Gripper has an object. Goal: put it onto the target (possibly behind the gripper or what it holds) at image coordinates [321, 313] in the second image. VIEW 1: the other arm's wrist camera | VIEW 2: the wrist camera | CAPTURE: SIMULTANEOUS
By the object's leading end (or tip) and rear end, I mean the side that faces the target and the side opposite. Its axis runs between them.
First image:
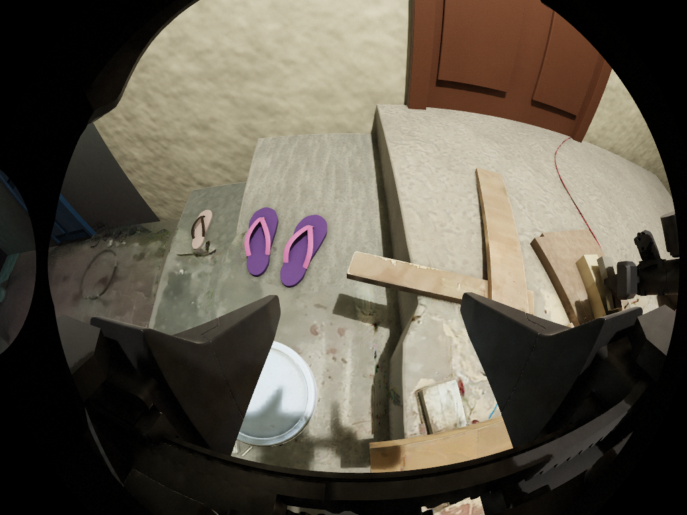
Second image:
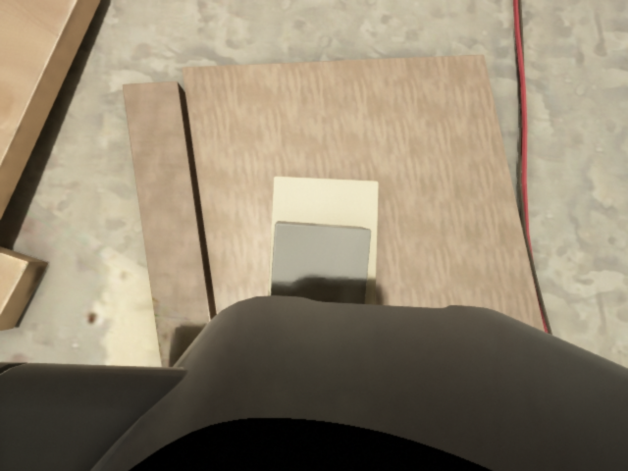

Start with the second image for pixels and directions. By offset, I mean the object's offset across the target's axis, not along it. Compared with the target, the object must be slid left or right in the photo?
Right
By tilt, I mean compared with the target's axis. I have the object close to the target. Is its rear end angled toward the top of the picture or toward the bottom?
Bottom
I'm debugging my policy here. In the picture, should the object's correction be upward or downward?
Upward
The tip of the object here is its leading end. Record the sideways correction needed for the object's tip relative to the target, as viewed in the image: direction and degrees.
Right, 4°
